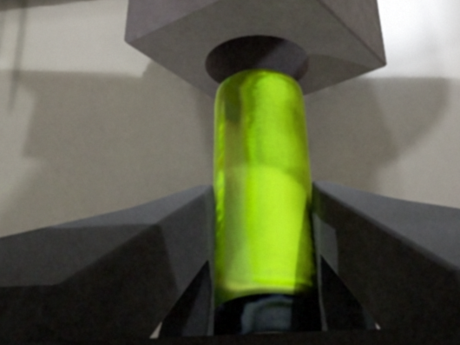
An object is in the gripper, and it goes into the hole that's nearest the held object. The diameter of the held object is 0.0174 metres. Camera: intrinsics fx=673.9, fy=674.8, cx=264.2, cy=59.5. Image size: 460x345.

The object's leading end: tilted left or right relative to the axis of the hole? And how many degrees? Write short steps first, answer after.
Leading end at (259, 92)
30 mm back along its center line: (264, 235)
If it were straight, that would be at (262, 242)
The difference has a component of 1.8 px right
At about 5.86 px/mm, that's 1.8 / 5.86 = 0.3 mm
Its back end leans asin(0.3 / 30) = 1° that way, so its leading end points left
Final answer: Left, 1°
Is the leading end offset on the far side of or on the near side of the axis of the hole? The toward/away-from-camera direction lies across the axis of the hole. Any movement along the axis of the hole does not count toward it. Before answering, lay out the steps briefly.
Leading end at (259, 92), hole at (257, 65)
Gap along the axis ≈ 8.1 mm
Pushed straight in, it lands at (258, 58)
Its miss has a component of 7.0 px to the near side
Scale that way ≈ 2.66 px/mm
Offset = 7.0 / 2.66 = 2.6 mm
Final answer: Near side
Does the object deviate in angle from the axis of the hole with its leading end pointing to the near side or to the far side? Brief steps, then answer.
Leading end at (259, 92)
30 mm back along its center line: (264, 235)
If it were straight, that would be at (262, 242)
The difference has a component of 6.2 px to the near side
At about 1.9 px/mm, that's 6.2 / 1.9 = 3.3 mm
Its back end leans asin(3.3 / 30) = 6° that way, so its leading end points to the far side
Final answer: Far side
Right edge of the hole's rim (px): (309, 64)
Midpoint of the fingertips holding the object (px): (263, 219)
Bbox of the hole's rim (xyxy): [204, 35, 309, 91]
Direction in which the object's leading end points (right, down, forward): [-0.03, -0.77, 0.63]
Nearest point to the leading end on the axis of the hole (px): (258, 99)
